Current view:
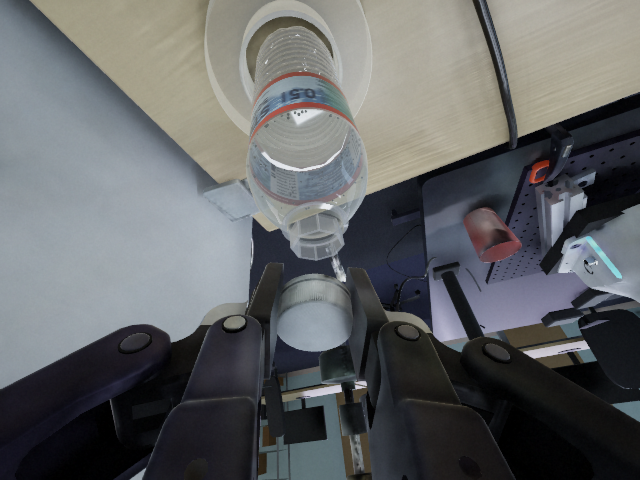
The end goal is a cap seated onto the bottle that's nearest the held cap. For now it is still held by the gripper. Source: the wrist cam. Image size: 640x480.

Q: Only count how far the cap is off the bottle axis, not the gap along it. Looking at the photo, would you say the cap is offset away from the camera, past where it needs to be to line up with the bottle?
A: Yes

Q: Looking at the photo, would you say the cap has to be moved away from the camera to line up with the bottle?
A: No

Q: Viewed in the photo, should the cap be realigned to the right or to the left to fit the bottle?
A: Right

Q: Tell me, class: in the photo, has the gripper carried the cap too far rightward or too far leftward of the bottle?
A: It has carried it too far leftward.

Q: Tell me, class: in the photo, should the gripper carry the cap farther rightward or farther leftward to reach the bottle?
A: It should carry it farther rightward.

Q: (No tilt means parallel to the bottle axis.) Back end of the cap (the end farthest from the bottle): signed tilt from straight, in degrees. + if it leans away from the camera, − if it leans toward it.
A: -22°

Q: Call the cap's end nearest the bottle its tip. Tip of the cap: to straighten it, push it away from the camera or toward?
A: Toward

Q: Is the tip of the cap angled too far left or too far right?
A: Too far right
